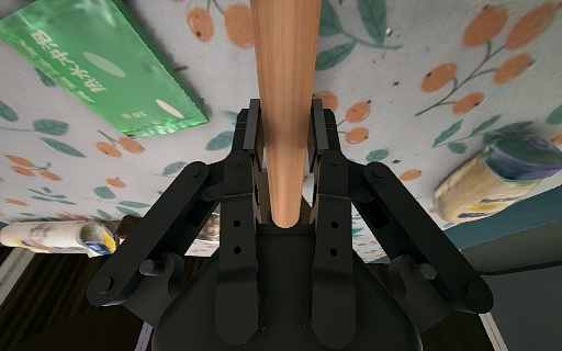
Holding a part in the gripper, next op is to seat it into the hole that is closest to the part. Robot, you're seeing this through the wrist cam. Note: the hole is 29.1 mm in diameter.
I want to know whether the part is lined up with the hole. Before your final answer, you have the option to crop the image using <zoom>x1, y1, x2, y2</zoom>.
<zoom>250, 160, 360, 270</zoom>
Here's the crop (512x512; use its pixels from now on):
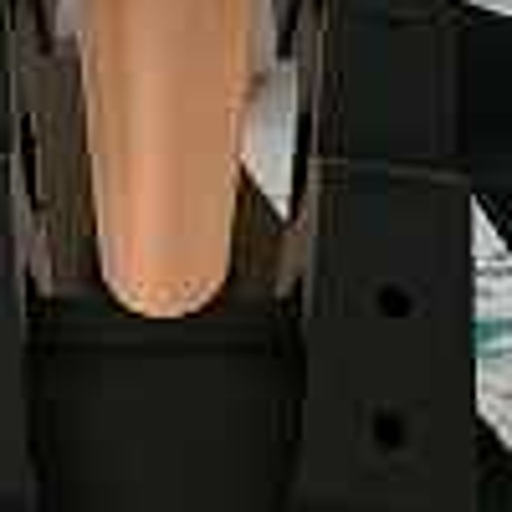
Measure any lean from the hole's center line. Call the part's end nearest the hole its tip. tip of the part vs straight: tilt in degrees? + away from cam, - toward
-7°
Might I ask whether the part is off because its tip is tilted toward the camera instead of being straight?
Yes
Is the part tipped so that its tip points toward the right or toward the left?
Its tip points toward the left.
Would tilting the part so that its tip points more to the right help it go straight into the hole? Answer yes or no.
yes
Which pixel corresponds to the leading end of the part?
(164, 260)
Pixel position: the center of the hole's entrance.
(156, 268)
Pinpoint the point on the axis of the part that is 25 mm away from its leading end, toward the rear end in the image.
(164, 190)
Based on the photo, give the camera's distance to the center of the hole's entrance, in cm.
20.1 cm
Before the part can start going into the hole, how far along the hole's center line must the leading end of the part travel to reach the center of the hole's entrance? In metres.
Unclear at this size: about 0.000 to 0.008 m. A closer look would help.
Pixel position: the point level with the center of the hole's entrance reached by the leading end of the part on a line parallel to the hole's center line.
(165, 267)
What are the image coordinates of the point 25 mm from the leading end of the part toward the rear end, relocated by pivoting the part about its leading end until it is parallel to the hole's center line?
(159, 206)
